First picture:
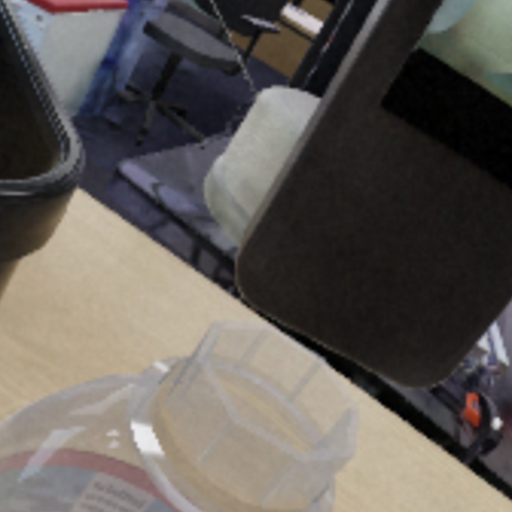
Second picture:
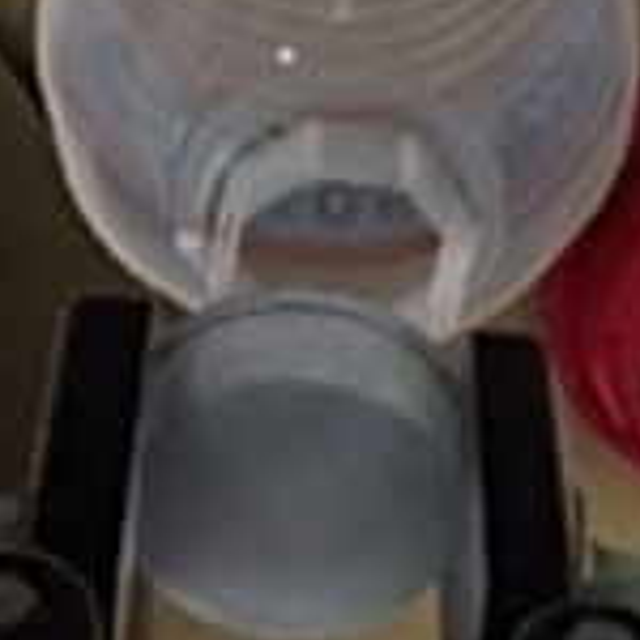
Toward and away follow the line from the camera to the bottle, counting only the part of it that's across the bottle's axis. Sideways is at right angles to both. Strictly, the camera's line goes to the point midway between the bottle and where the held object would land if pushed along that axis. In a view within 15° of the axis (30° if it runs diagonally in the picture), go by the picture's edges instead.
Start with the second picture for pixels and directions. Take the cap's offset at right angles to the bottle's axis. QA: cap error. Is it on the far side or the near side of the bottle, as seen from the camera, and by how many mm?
Far side, 5.5 mm
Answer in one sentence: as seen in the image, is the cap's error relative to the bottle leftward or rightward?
Its error is leftward.
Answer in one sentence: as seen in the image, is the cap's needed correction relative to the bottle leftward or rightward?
Its needed correction is rightward.
